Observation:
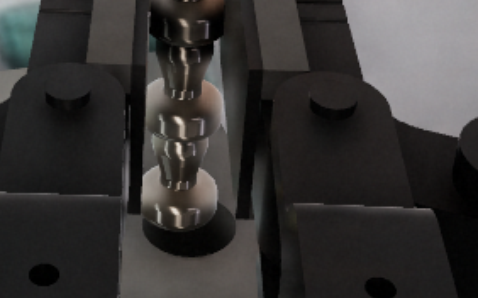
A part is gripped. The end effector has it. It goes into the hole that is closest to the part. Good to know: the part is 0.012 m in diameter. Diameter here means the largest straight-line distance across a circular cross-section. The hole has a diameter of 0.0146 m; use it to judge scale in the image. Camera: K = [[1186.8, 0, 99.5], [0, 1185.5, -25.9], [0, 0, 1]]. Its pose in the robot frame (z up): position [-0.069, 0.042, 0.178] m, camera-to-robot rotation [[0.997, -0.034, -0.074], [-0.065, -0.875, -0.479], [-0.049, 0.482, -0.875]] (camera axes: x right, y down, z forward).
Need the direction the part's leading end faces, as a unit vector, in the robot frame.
[-0.07, -1.00, 0.05]

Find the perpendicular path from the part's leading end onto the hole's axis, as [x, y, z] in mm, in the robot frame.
[1.9, -0.1, -1.5]

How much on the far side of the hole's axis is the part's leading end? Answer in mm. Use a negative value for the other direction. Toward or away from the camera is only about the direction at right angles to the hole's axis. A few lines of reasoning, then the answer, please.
Leading end at (176, 211), hole at (189, 224)
Gap along the axis ≈ 3.9 mm
Pushed straight in, it lands at (176, 231)
Its miss has a component of 6.8 px nearer to the camera
Scale that way ≈ 4.32 px/mm
Offset = 6.8 / 4.32 = 1.6 mm
Answer: -1.6

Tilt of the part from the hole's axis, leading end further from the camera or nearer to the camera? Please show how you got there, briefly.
Leading end at (176, 211)
30 mm back along its center line: (184, 39)
If it were straight, that would be at (179, 45)
The difference has a component of 6.2 px further from the camera
At about 3.77 px/mm, that's 6.2 / 3.77 = 1.6 mm
Its tail end leans asin(1.6 / 30) = 3° that way, so its leading end points nearer to the camera
Answer: Nearer

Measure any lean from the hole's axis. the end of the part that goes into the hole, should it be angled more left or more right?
right

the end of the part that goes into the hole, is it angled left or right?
left

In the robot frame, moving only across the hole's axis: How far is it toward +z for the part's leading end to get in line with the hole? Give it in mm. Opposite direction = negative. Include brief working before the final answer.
Move to the right ≈ 1.9 mm, along [1.00, -0.04, 0.02]
Move further from the camera ≈ 1.6 mm, along [0.02, 0.00, -1.00]
z: 1.9 × 0.02 + 1.6 × -1.0 = -1.6 mm
Answer: -1.6

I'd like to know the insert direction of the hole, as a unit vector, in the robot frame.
[-0.04, -1.00, 0.00]

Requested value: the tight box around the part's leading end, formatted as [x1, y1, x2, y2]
[137, 188, 215, 236]

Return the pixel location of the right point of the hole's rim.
(236, 226)

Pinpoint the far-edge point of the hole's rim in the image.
(189, 194)

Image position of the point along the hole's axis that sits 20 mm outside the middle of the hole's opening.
(191, 119)

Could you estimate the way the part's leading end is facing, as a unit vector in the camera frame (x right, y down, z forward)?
[-0.01, 0.90, 0.44]

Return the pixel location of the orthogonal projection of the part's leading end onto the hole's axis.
(189, 205)
